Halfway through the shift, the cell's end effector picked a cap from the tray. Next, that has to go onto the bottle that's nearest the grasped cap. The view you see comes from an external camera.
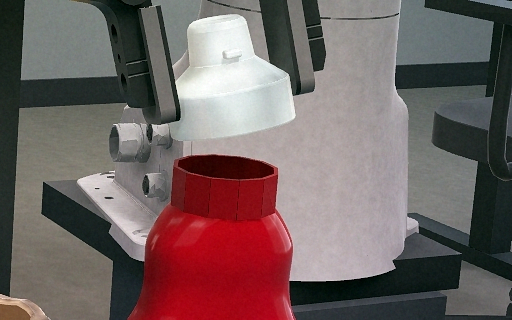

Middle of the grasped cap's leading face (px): [233, 127]
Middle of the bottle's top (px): [225, 167]
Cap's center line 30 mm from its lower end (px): [218, 37]
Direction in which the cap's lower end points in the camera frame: [0.16, 0.97, 0.17]
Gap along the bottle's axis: 14 mm
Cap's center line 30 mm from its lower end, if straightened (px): [240, 37]
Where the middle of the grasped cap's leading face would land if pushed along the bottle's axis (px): [230, 169]
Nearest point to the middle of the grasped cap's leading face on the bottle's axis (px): [229, 125]
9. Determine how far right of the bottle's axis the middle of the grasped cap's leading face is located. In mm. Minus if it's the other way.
1
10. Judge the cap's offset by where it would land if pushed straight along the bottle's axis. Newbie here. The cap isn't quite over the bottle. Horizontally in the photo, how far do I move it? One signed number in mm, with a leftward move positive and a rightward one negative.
+1 mm
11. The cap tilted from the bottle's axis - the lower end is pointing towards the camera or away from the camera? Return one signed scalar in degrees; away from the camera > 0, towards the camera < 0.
-3
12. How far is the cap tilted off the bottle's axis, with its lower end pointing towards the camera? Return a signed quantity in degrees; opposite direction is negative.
3
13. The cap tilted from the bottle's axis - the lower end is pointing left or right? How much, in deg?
Right, 14°
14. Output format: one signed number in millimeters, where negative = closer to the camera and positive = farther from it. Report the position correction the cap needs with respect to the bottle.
3
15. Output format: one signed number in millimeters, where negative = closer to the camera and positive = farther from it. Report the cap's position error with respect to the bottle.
-3
